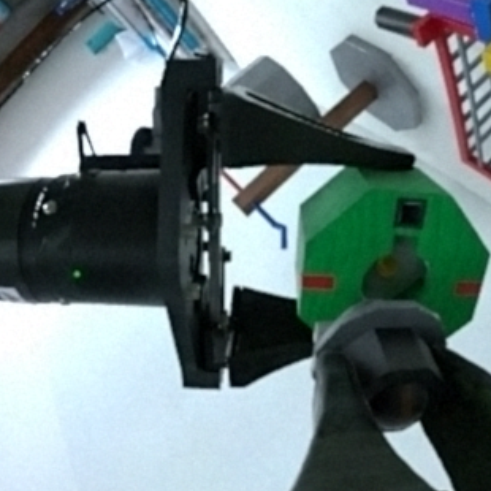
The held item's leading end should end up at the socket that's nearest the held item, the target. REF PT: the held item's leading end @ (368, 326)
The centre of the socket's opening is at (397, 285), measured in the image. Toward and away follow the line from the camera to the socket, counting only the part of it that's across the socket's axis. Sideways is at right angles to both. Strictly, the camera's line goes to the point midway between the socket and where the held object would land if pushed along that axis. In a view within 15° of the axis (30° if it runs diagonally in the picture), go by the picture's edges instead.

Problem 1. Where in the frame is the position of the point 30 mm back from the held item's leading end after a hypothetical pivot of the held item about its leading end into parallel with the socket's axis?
(387, 390)
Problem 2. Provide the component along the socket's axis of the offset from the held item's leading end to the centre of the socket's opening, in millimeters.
15 mm
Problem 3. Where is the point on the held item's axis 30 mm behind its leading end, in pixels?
(395, 398)
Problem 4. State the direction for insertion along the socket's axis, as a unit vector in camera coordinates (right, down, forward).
[0.04, -0.44, 0.90]
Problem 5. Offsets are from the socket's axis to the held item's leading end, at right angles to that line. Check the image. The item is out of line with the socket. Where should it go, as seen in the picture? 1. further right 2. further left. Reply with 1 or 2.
1
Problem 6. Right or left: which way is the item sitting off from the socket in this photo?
left
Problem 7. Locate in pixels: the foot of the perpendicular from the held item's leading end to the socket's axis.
(408, 309)
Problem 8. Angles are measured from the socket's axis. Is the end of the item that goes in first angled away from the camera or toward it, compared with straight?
toward
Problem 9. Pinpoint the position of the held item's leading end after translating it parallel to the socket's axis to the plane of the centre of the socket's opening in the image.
(360, 301)
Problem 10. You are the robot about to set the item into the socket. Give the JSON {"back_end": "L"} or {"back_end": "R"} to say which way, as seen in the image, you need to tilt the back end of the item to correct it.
{"back_end": "L"}
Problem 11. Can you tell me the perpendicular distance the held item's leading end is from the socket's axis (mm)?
14 mm
